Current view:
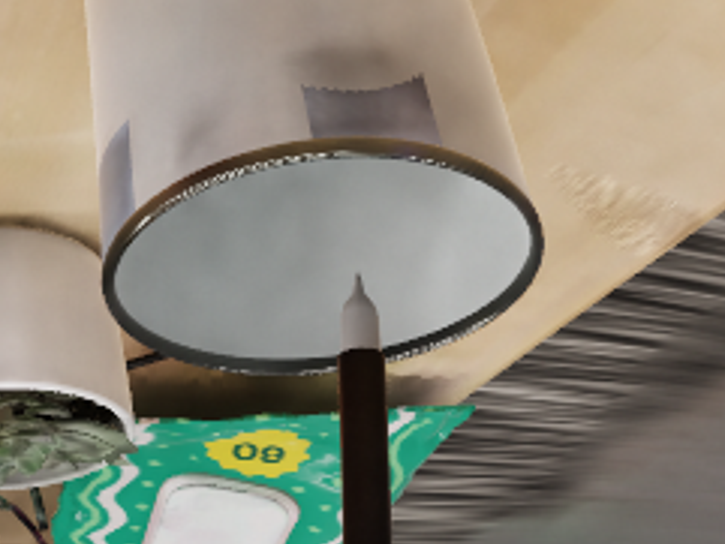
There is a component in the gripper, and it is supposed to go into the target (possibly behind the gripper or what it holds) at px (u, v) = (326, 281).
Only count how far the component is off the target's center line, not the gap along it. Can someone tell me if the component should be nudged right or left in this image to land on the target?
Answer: It should be nudged left.
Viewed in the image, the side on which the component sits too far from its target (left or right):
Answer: Right
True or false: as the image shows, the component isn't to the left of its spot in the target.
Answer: True
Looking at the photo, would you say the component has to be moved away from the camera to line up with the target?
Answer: Yes
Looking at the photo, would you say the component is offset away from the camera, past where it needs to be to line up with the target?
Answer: No
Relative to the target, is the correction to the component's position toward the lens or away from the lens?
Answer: Away from the lens
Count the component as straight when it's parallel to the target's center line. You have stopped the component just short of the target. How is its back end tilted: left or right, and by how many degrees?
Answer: Left, 6°
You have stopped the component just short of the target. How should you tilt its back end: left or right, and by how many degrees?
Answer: Right, 6°
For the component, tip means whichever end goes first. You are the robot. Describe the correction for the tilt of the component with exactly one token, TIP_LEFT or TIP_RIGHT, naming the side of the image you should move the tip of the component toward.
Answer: TIP_LEFT
